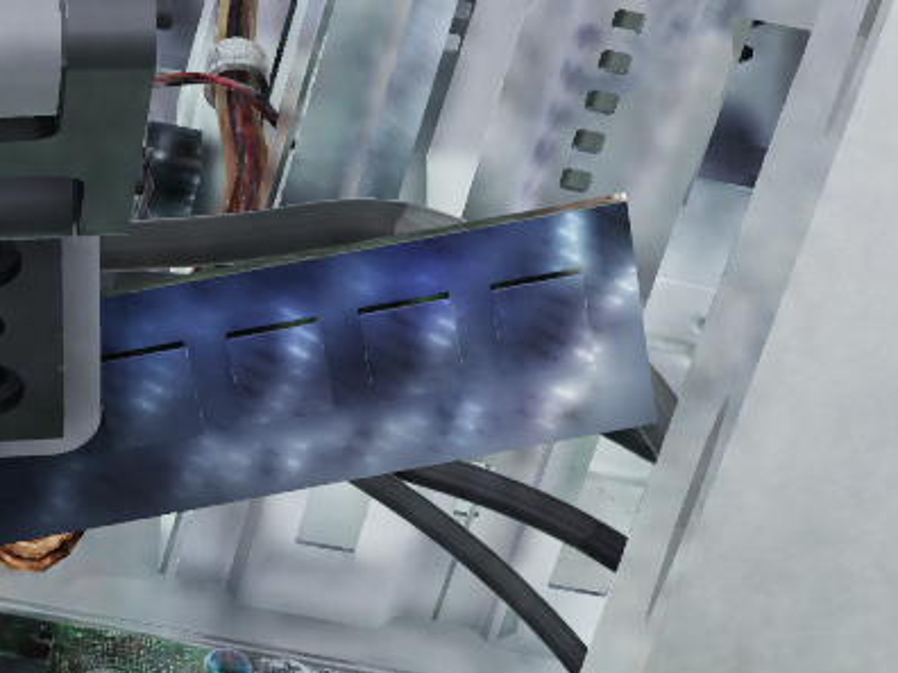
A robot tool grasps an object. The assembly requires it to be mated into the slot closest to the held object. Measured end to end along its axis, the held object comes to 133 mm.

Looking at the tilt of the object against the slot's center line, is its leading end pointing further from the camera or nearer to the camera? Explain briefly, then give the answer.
If it were straight, the object would be seen about 79° from end-on
It's seen about 87° from end-on
Its tail end leans 87 - 79 = 8° further from the camera, so its leading end points nearer to the camera
=> nearer

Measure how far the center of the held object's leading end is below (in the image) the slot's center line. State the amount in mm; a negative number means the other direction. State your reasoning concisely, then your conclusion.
Leading end at (641, 310), slot at (686, 509)
Gap along the axis ≈ 8.7 mm
Pushed straight in, it lands at (722, 326)
Its miss has a component of 187.0 px toward the top of the picture
Scale that way ≈ 9.65 px/mm
Offset = 187.0 / 9.65 = 19.4 mm
=> -19.4

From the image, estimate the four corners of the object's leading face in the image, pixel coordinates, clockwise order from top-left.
(624, 192), (626, 200), (657, 422), (655, 415)

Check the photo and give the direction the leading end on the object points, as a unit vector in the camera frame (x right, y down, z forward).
[0.98, -0.19, 0.07]

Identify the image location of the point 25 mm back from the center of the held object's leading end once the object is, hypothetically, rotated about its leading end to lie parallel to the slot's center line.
(405, 262)
